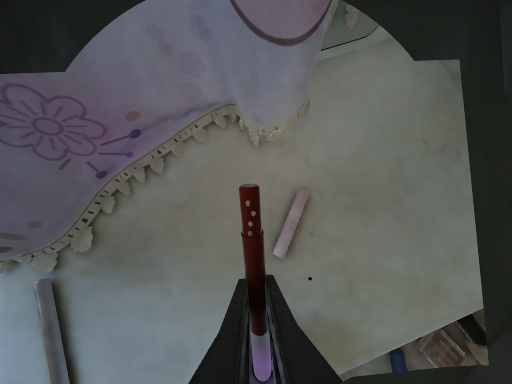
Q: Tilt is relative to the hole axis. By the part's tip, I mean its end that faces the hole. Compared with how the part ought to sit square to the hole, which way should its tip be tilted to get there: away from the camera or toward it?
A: Away from the camera
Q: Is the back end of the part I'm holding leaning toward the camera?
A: No.
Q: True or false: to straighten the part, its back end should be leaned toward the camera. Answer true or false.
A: true
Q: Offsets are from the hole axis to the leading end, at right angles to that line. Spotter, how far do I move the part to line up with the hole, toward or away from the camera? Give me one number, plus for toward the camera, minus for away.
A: -3.1 mm
